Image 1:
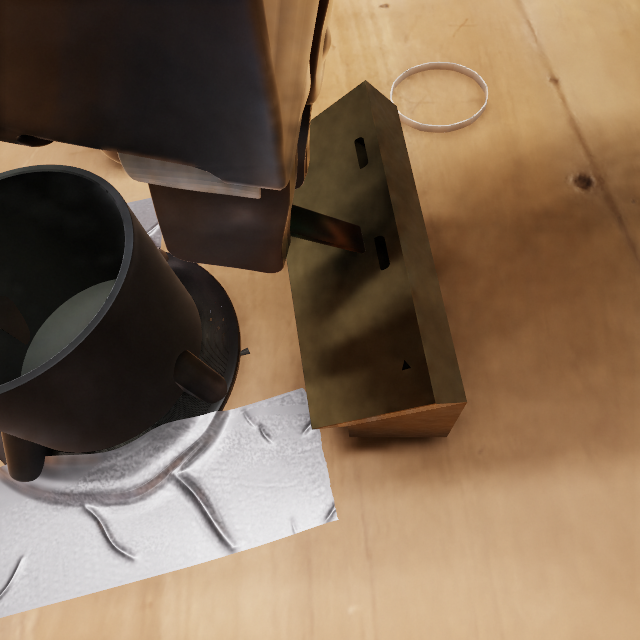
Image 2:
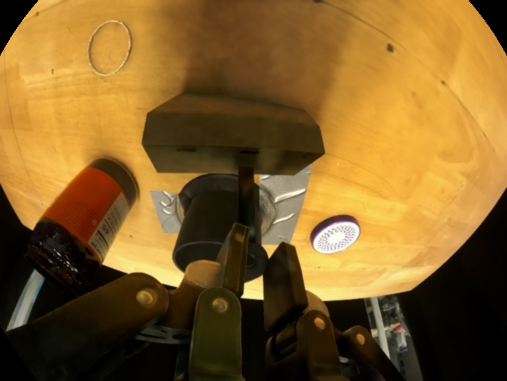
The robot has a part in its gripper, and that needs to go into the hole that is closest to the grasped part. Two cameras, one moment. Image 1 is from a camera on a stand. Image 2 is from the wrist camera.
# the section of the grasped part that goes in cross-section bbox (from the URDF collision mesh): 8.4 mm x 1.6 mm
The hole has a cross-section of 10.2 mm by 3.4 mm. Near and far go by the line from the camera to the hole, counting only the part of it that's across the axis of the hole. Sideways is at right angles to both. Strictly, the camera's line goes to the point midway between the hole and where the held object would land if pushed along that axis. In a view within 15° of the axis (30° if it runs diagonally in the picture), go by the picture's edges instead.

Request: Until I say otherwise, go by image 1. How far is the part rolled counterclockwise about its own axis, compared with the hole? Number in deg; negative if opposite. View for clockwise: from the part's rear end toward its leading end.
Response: 1
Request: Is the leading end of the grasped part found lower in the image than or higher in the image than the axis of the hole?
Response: Higher
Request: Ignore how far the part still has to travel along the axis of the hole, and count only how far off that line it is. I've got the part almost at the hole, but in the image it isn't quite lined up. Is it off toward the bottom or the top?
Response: top
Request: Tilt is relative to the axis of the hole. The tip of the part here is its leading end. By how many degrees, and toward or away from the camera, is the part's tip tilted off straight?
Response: 5 degrees, toward the camera.
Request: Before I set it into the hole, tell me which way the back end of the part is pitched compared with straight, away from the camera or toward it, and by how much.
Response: Away from the camera by 5°
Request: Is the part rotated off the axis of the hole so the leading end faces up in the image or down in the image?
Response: Up
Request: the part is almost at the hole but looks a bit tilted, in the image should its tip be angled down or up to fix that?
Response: its tip should be angled down.
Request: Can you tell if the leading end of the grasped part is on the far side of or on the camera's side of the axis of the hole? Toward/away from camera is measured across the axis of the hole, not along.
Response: Far side
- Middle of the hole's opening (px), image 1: (382, 252)
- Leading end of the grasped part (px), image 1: (362, 239)
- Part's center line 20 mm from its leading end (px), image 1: (307, 224)
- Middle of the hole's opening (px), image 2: (249, 152)
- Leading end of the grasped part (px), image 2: (246, 166)
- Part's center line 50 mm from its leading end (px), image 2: (249, 265)
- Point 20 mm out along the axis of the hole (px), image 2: (251, 189)
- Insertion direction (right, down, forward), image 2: [-0.06, -0.97, 0.23]
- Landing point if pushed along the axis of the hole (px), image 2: (245, 152)
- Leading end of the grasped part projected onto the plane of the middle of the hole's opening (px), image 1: (378, 246)
